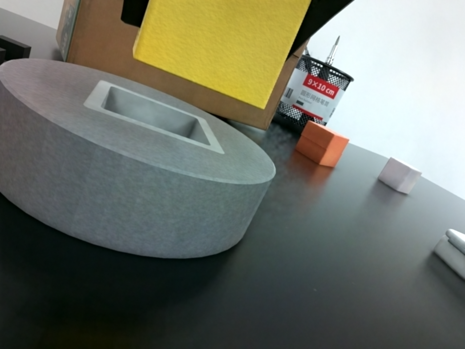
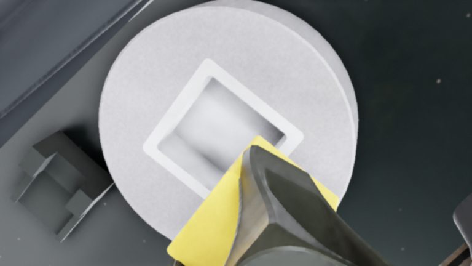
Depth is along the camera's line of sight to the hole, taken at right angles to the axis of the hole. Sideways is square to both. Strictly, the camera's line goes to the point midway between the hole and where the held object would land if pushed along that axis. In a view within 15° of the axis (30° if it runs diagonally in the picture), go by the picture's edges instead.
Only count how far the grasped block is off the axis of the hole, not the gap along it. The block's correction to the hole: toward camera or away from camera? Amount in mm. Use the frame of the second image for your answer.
Toward camera, 0.6 mm.
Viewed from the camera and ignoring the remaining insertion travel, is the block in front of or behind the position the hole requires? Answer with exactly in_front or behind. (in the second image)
behind
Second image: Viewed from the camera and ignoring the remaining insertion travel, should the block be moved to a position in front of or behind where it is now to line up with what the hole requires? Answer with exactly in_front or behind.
in_front
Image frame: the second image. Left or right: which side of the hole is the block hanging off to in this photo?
right
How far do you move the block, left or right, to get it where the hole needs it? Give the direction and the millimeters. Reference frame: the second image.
25.3 mm left
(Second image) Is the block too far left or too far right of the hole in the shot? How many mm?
Right, 25.3 mm
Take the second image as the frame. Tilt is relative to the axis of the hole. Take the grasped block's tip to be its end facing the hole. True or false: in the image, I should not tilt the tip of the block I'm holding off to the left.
False
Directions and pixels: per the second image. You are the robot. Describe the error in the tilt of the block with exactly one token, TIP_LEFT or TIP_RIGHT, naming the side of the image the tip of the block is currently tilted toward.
TIP_RIGHT
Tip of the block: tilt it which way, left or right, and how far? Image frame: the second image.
2.4° to the left
